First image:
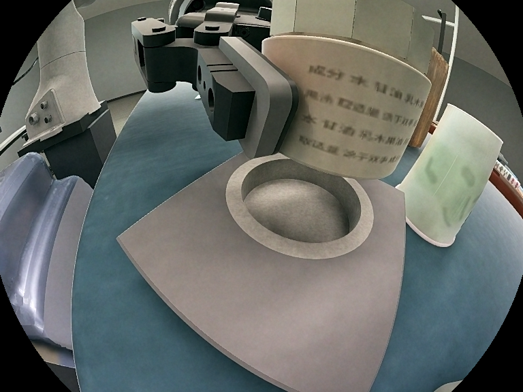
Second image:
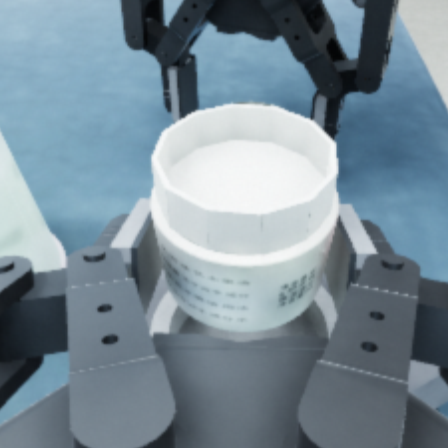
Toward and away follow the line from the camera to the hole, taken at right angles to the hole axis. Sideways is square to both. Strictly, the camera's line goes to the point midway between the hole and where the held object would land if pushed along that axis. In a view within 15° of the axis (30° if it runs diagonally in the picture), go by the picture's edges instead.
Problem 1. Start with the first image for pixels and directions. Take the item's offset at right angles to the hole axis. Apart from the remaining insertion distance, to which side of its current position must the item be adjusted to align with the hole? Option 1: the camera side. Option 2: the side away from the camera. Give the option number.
2

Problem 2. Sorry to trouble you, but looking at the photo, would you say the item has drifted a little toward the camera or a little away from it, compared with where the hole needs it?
toward

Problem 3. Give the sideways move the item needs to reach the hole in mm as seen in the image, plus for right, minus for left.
-5 mm

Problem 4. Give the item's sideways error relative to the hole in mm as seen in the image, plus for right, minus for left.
+5 mm
